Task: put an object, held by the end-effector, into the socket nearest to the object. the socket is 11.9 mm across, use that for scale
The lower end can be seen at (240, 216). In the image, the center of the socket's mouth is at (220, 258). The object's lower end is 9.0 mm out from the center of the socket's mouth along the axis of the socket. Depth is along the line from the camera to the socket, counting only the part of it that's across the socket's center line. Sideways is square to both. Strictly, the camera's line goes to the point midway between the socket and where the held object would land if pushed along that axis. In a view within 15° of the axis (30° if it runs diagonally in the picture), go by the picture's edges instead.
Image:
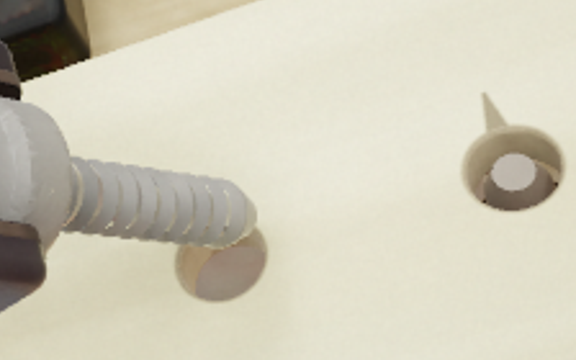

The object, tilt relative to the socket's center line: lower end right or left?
Right
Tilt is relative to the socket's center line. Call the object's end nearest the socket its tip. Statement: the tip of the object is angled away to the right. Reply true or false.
true
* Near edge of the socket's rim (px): (240, 292)
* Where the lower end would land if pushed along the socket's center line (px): (258, 246)
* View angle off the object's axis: 38°
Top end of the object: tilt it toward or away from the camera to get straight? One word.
away
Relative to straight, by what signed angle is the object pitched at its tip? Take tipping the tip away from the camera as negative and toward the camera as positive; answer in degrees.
-6°
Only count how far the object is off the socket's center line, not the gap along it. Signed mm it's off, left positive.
-5 mm
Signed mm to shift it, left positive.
5 mm
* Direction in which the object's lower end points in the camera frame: [0.73, 0.15, 0.67]
